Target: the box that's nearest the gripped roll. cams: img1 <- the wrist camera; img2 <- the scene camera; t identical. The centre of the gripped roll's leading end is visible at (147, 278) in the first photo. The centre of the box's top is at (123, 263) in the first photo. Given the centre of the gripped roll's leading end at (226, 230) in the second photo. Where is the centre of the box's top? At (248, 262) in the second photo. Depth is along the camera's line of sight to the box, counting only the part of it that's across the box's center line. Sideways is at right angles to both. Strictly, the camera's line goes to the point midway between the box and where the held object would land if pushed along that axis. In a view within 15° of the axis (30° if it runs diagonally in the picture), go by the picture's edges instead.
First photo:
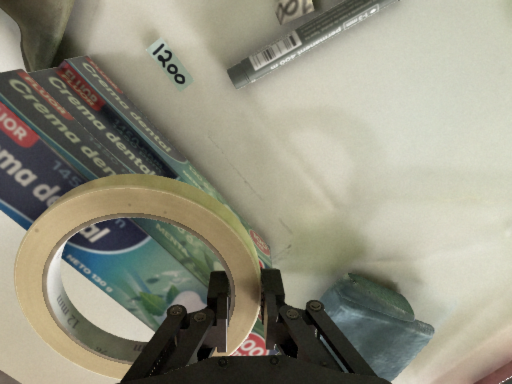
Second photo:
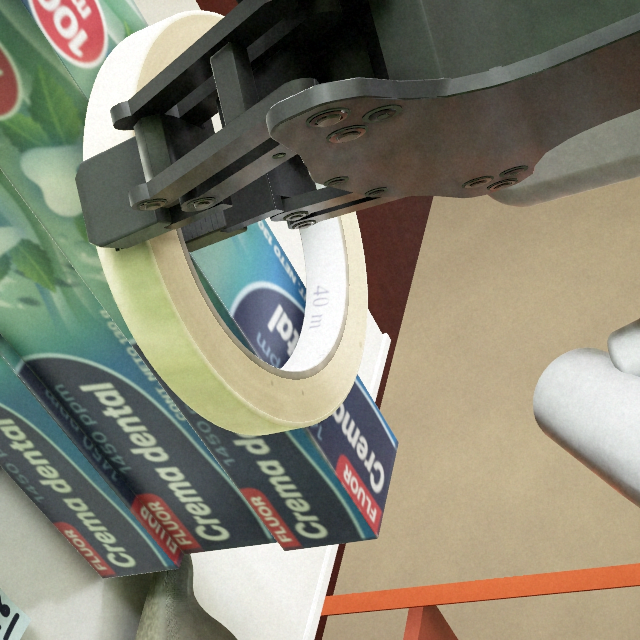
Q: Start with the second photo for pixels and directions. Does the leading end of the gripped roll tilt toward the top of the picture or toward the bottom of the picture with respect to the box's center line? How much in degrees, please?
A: 0°

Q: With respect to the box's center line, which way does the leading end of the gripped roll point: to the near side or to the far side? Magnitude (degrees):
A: 1° to the far side

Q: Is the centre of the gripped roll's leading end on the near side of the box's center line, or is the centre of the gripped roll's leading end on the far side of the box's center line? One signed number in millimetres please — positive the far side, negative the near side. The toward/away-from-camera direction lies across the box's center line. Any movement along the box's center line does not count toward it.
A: -8.4

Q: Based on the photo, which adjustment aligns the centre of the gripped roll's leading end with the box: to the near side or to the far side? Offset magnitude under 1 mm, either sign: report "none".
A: Far side

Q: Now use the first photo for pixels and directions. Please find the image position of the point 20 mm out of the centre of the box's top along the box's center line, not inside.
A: (109, 291)

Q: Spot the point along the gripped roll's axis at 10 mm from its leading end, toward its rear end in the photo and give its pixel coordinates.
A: (142, 292)

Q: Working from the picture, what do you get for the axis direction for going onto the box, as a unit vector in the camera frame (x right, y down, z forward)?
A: [-0.03, -0.40, 0.92]

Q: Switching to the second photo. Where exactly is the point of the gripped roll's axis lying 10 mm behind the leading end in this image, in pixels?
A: (259, 220)

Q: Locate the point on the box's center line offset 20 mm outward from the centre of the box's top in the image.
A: (314, 244)

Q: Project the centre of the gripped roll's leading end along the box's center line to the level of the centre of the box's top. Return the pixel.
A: (222, 232)

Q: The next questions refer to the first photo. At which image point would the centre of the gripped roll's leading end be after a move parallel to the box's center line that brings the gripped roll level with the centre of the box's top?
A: (148, 277)
